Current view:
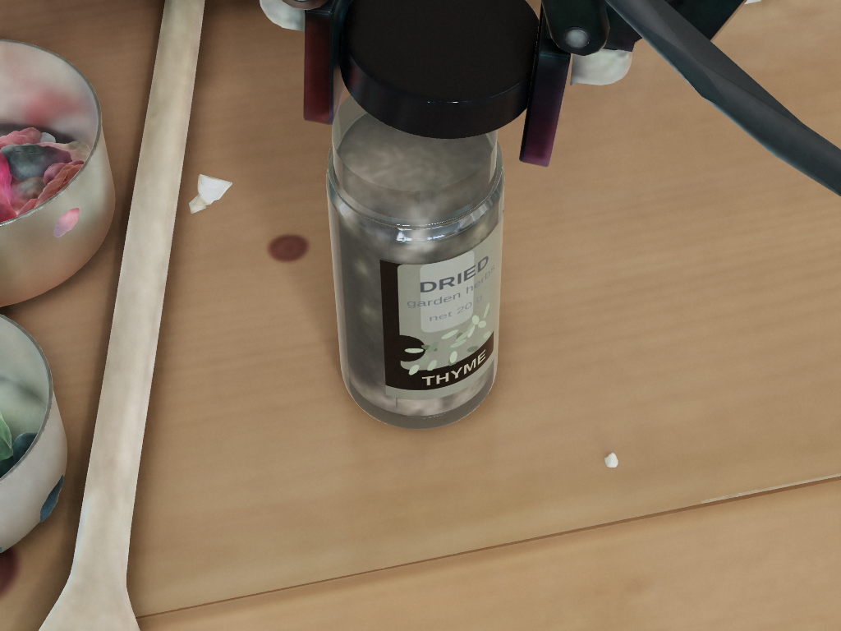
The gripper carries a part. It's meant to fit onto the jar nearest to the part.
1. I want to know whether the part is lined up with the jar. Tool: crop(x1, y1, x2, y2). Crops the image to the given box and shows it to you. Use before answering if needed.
crop(290, 0, 690, 400)
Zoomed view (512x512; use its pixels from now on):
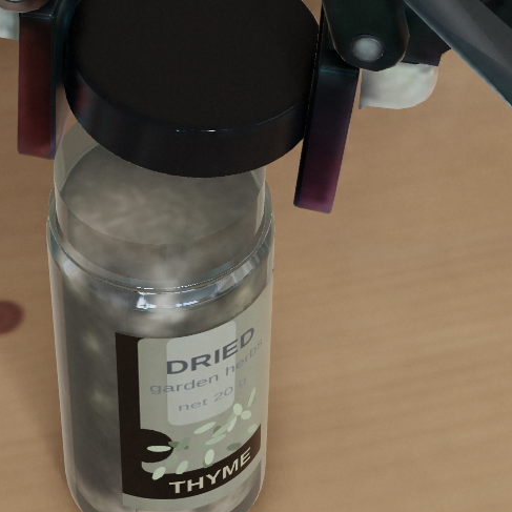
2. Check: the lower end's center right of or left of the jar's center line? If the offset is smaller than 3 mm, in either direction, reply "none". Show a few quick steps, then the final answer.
Lower end at [191, 86], jar at [159, 166]
Gap along the axis ≈ 5.8 mm
Pushed straight on, it lands at [191, 111]
Its miss has a component of 33.0 px right
Scale that way ≈ 5.89 px/mm
Offset = 33.0 / 5.89 = 5.6 mm
=> Right
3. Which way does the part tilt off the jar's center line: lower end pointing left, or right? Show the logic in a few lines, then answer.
Lower end at [191, 86]
10 mm back along its center line: [197, 42]
If it were straight, that would be at [191, 42]
The difference has a component of 5.6 px right
At about 6.03 px/mm, that's 5.6 / 6.03 = 0.9 mm
Its upper end leans asin(0.9 / 10) = 5° that way, so its lower end points left
=> Left
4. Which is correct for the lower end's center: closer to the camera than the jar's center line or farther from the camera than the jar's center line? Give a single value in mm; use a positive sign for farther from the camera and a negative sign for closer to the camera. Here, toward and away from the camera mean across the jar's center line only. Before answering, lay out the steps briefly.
Lower end at [191, 86], jar at [159, 166]
Gap along the axis ≈ 5.8 mm
Pushed straight on, it lands at [191, 111]
Its miss has a component of 54.1 px farther from the camera
Scale that way ≈ 4.19 px/mm
Offset = 54.1 / 4.19 = 12.9 mm
=> 12.9
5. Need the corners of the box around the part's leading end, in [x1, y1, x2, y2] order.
[63, 1, 318, 178]
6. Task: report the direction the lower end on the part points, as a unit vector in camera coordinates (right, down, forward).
[-0.08, 0.62, 0.78]
